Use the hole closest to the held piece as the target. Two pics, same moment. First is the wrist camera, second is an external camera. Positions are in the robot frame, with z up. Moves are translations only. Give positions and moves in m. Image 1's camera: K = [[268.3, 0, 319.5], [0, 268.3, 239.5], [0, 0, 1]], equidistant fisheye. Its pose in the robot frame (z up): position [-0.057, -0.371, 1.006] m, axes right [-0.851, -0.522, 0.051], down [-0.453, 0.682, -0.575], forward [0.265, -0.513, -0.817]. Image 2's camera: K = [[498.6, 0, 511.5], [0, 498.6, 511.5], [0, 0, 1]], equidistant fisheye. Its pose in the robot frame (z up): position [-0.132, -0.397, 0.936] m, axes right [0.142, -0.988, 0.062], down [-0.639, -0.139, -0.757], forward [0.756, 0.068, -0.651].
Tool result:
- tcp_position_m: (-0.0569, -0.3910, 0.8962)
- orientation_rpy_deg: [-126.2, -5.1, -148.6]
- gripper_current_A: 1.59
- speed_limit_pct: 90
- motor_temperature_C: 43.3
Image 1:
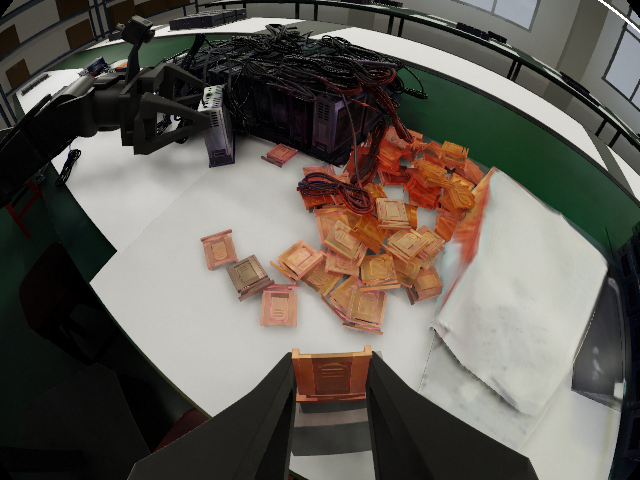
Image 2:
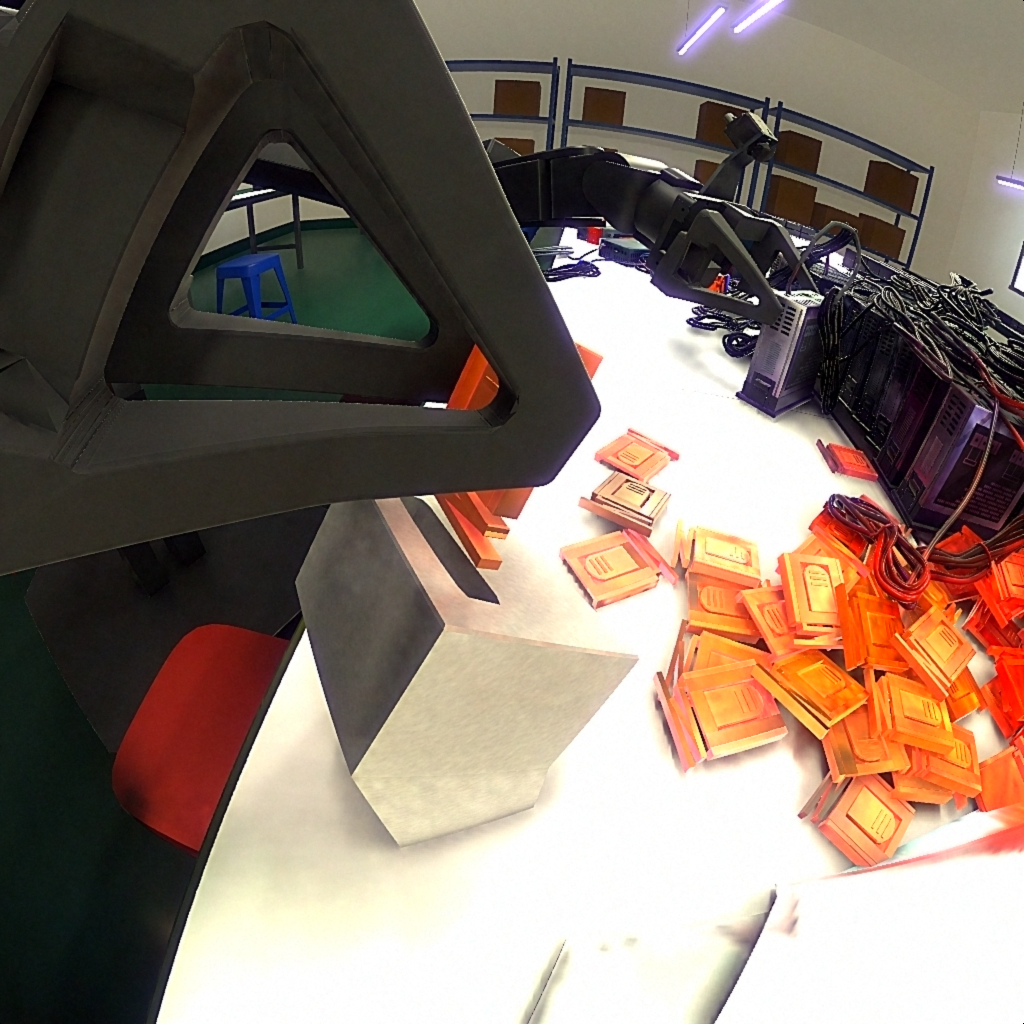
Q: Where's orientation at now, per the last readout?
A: [-126.2, -5.1, -148.6]
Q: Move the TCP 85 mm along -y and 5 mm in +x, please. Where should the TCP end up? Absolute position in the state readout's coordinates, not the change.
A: (-0.0519, -0.4760, 0.8962)
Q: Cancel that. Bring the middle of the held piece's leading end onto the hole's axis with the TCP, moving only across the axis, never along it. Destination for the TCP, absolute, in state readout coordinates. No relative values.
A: (-0.0583, -0.3919, 0.8965)
